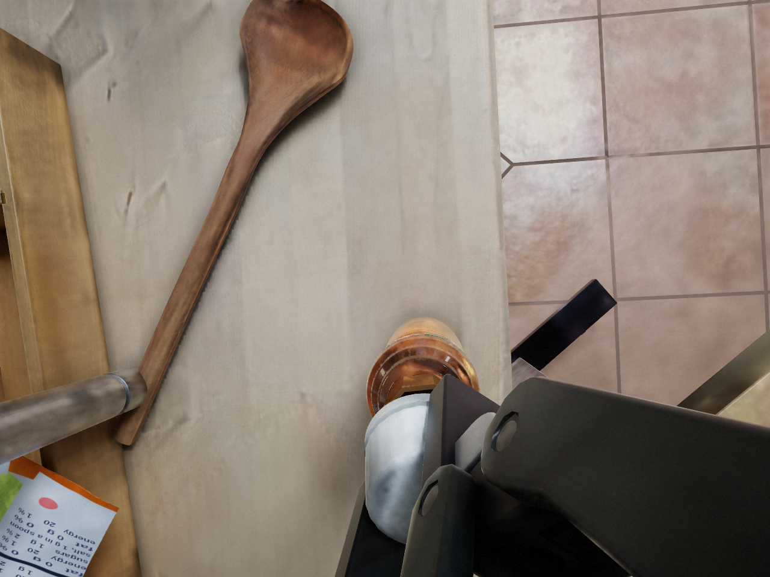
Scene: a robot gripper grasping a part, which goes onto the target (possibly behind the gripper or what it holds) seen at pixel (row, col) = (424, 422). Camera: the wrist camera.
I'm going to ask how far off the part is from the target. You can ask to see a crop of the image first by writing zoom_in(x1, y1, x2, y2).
zoom_in(340, 350, 540, 550)
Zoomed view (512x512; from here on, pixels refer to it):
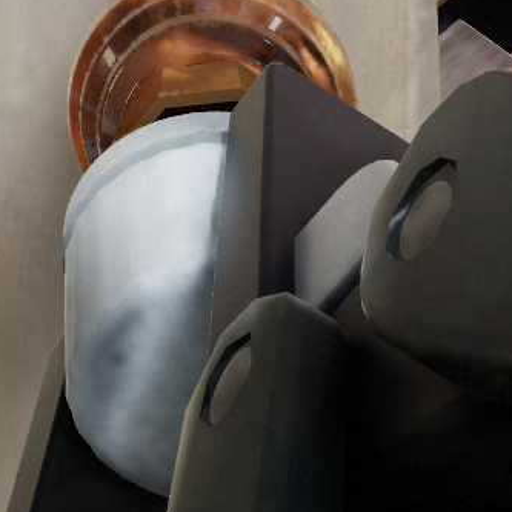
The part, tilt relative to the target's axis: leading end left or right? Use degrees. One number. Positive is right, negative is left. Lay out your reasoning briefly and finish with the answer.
Leading end at (210, 234)
10 mm back along its center line: (219, 307)
If it were straight, that would be at (211, 271)
The difference has a component of 7.4 px right
At about 10.89 px/mm, that's 7.4 / 10.89 = 0.7 mm
Its tail end leans asin(0.7 / 10) = 4° that way, so its leading end points left
Answer: -4
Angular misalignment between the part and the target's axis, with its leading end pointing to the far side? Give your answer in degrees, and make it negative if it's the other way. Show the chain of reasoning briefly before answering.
If it were straight, the part would be seen about 19° from end-on
It's seen about 40° from end-on
Its tail end leans 40 - 19 = 21° to the far side, so its leading end points to the near side
Answer: -21
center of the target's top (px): (210, 191)
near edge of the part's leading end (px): (211, 109)
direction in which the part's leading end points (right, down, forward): [0.00, -0.36, 0.93]
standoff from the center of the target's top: 14.4 mm
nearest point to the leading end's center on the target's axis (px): (211, 234)
